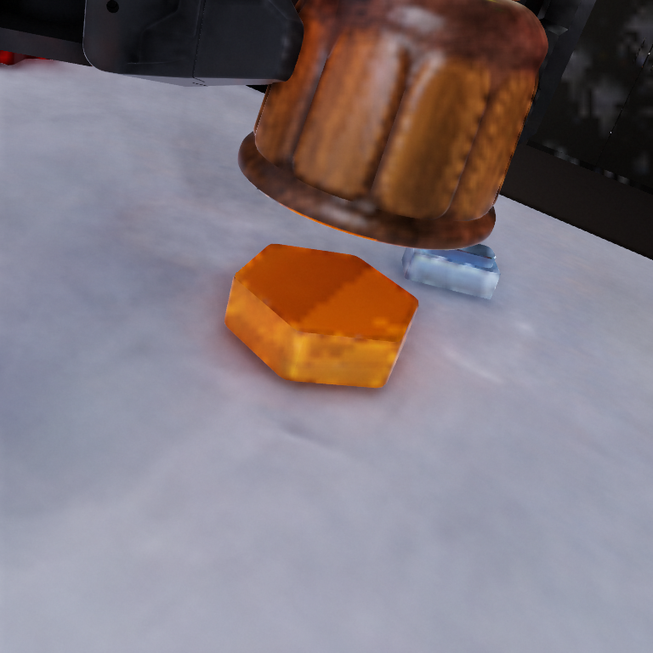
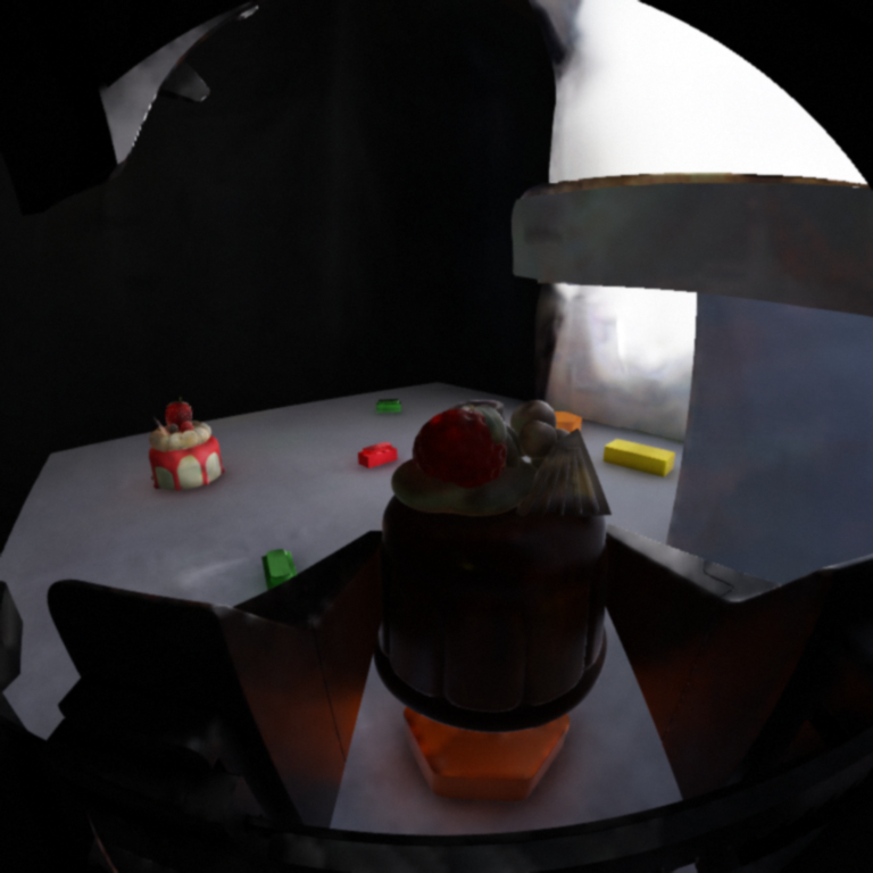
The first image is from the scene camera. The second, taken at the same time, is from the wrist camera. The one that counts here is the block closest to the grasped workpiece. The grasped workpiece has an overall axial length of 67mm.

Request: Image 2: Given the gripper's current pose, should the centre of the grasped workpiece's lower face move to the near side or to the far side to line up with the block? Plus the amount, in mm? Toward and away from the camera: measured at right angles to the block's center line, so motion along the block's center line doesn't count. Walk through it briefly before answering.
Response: Image 2: bottom at (491, 644), block at (487, 716)
Image 1: bottom at (366, 191), block at (330, 287)
Let g be the gap along the axis, d the offset away from image 2's camera, and s the offset to the right in image 2
s ≈ -0.5 mm
In image 2 it looks 20.6 mm out along the axis: 0.61 g + 0.79 d = 20.6
In image 1 it looks 24.7 mm out along the axis: 0.89 g - 0.43 d - 0.14 s = 24.7
Solving: g = 29.3 mm, d = 3.4 mm
Final answer: near side, 3.4 mm
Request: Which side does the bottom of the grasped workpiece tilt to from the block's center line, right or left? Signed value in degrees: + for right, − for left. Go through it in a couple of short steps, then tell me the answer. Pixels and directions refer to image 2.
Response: Bottom at (491, 644)
50 mm back along its center line: (499, 476)
If it were straight, that would be at (501, 476)
The difference has a component of 2.7 px left
At about 4.48 px/mm, that's 2.7 / 4.48 = 0.6 mm
Its upper end leans asin(0.6 / 50) = 1° that way, so its bottom points right
Final answer: 1
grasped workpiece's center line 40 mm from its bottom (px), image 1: (421, 15)
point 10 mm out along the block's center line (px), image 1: (340, 254)
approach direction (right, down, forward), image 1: [-0.25, 0.83, 0.50]
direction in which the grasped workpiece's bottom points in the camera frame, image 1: [-0.26, 0.82, 0.50]
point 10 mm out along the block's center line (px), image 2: (489, 697)
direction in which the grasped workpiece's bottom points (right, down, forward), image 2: [0.02, 0.96, 0.28]
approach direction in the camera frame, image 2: [0.01, 0.96, 0.29]
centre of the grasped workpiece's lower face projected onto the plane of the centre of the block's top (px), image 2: (486, 708)
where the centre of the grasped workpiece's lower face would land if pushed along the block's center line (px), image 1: (334, 294)
